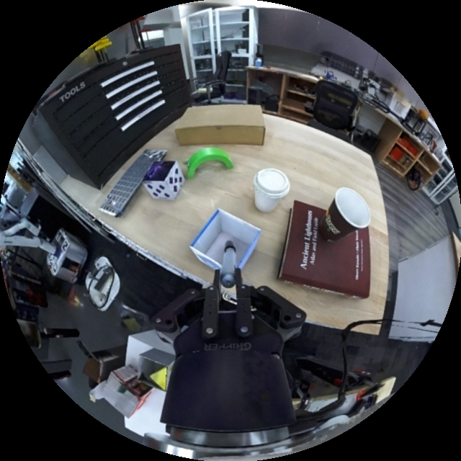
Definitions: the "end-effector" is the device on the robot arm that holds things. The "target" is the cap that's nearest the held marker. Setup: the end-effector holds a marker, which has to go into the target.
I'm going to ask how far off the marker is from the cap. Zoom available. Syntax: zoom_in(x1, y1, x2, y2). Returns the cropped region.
zoom_in(200, 220, 300, 320)
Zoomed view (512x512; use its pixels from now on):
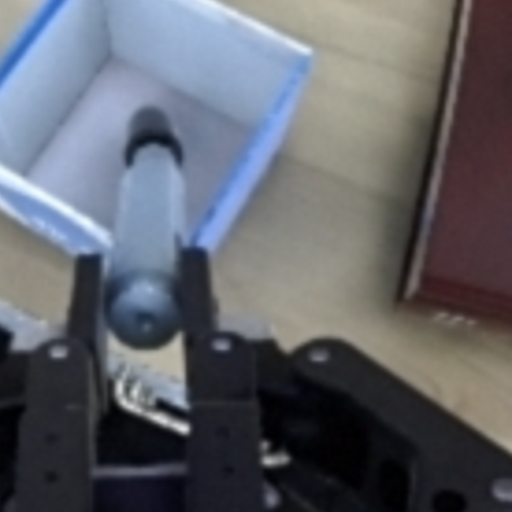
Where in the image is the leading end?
(153, 164)
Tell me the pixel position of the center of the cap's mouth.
(153, 156)
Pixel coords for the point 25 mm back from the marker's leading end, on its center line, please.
(152, 187)
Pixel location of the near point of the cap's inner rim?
(151, 134)
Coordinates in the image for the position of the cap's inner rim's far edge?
(156, 178)
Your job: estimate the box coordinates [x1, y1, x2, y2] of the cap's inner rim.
[130, 134, 177, 178]
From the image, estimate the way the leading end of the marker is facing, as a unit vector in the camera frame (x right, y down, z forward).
[0.02, -0.19, 0.98]
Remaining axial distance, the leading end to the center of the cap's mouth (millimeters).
Can't tell exactly at this size: about 0 to 28 mm. A closer look would help.
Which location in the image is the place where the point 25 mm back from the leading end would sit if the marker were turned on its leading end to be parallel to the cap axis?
(156, 189)
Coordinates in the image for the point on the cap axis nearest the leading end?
(154, 164)
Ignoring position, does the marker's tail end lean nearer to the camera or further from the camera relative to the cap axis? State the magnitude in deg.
1.7 degrees nearer
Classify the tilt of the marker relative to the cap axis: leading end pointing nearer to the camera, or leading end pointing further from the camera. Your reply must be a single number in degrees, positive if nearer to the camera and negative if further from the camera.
-1.7
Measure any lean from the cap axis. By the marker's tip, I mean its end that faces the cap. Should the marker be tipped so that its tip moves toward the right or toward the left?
Its tip should move toward the left.
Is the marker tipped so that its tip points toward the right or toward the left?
Its tip points toward the right.
